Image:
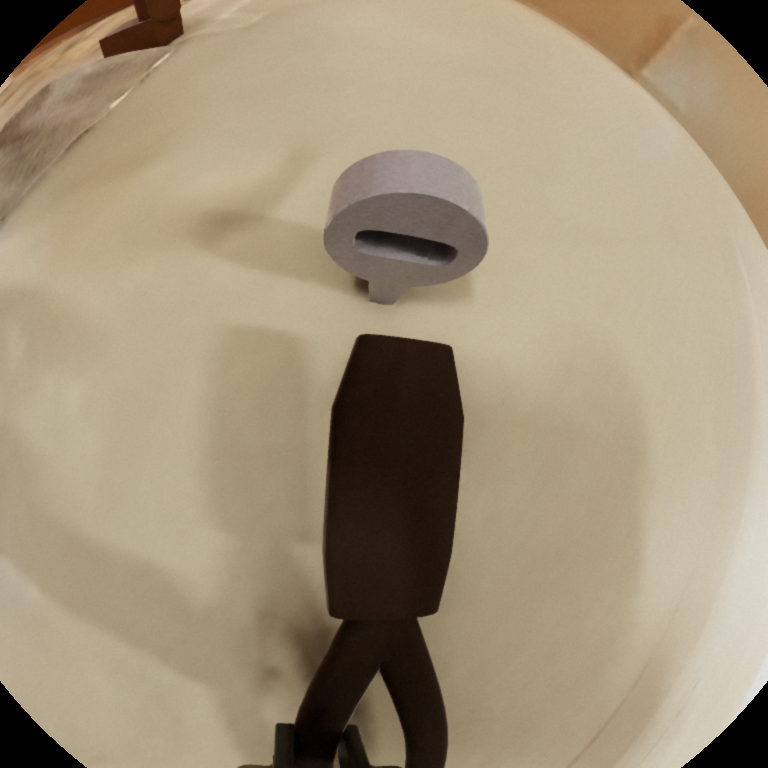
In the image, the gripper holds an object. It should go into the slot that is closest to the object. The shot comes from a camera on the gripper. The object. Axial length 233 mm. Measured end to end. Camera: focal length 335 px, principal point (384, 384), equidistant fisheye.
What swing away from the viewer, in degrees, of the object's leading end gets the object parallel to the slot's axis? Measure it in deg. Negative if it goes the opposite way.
5
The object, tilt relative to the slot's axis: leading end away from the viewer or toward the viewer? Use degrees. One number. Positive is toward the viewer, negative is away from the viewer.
5
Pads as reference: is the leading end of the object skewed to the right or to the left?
left
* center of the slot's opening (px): (406, 248)
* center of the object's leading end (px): (403, 342)
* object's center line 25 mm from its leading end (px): (399, 429)
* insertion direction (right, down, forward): [0.05, -0.98, 0.21]
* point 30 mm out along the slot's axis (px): (403, 332)
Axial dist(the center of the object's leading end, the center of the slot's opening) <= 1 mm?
no
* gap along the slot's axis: 33 mm
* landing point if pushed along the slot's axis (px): (406, 249)
